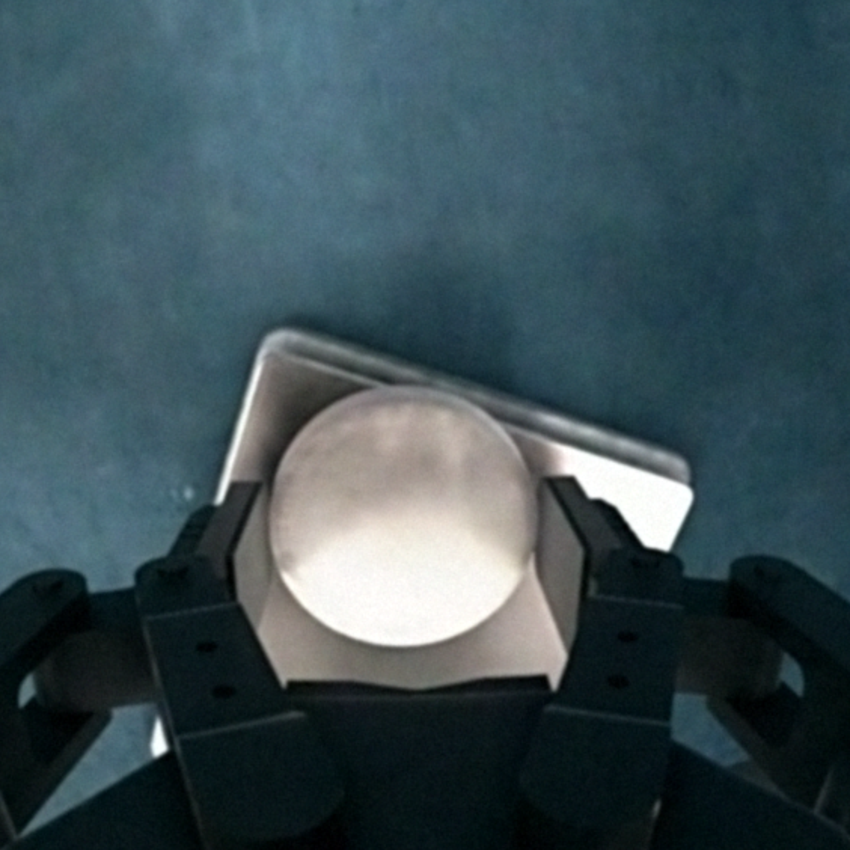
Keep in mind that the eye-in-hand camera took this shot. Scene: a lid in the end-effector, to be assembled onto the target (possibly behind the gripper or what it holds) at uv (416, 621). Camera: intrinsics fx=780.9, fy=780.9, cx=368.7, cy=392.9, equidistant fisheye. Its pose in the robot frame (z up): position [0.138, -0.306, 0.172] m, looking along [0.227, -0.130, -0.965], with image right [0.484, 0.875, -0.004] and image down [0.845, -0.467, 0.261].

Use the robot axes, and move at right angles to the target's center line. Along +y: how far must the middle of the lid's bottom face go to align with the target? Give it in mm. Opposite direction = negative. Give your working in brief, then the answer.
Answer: Move right ≈ 0.8 mm, along [0.39, 0.92, 0.00]
Move farther from the camera ≈ 28.4 mm, along [0.92, -0.39, 0.00]
y: 0.8 × 0.92 + 28.4 × -0.39 = -10.3 mm
=> -10.3
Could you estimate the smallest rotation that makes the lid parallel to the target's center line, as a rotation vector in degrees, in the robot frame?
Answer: [1, 1, 0]
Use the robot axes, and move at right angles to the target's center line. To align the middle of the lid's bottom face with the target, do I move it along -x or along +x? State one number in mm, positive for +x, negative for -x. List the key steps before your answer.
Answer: Move right ≈ 0.8 mm, along [0.39, 0.92, 0.00]
Move farther from the camera ≈ 28.4 mm, along [0.92, -0.39, 0.00]
x: 0.8 × 0.39 + 28.4 × 0.92 = 26.4 mm
=> +26.4
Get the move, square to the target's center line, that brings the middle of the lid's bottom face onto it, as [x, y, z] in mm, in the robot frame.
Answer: [26.4, -10.5, 0.0]
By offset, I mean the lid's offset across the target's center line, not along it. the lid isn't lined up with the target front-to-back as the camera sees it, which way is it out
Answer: forward, toward the camera
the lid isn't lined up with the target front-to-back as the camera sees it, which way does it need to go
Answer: back, away from the camera
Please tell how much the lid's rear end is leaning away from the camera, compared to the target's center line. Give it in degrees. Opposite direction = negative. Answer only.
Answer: -1
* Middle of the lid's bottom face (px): (402, 511)
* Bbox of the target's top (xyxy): [159, 346, 700, 809]
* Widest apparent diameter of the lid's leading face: 258 px
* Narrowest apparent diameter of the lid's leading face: 237 px
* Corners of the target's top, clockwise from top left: (262, 346), (700, 488), (526, 809), (159, 718)
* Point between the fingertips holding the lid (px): (404, 530)
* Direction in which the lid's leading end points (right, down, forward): [0.00, -0.24, 0.97]
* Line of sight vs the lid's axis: 23°
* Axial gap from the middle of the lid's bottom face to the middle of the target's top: 1.3 mm
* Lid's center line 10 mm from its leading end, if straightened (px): (404, 531)
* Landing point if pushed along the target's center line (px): (402, 509)
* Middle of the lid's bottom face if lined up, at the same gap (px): (416, 623)
